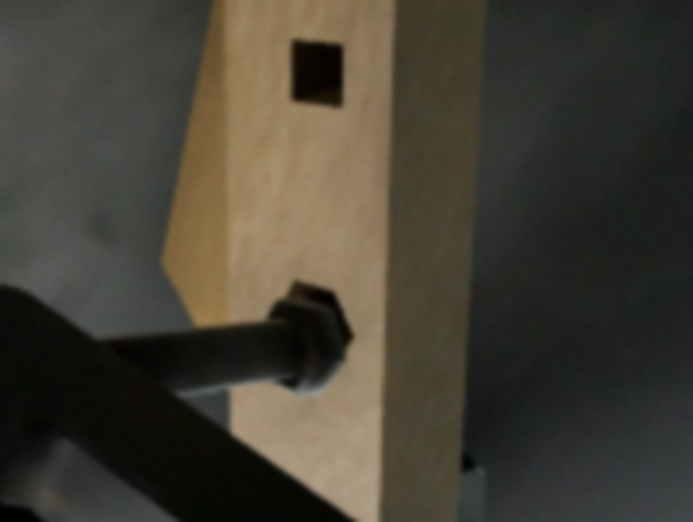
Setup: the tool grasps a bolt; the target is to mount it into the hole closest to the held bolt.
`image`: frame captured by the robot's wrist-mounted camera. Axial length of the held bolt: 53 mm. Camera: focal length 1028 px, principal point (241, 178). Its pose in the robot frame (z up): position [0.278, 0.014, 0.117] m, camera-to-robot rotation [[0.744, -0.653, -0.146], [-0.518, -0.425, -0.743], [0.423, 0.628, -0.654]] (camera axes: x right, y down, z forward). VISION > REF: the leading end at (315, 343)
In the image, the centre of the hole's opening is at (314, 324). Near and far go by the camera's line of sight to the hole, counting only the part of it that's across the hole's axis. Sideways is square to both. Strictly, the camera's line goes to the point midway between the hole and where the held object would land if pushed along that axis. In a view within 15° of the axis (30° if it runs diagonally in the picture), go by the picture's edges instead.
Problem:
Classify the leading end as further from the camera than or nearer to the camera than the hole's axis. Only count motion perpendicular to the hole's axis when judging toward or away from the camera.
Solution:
nearer
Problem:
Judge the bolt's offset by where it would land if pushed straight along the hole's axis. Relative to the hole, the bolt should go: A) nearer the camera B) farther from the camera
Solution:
B
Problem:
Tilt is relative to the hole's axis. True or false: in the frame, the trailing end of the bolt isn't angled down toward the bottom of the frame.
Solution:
True
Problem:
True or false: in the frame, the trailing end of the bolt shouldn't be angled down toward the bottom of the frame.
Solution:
False
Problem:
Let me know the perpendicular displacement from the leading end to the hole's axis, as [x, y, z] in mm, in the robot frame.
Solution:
[-7.5, -2.6, -5.1]
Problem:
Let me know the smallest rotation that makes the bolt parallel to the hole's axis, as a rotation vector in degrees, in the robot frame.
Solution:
[12, 5, 6]
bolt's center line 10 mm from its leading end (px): (237, 354)
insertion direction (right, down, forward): [0.64, -0.21, 0.74]
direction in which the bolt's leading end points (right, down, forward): [0.74, 0.02, 0.68]
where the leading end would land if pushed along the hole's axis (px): (380, 306)
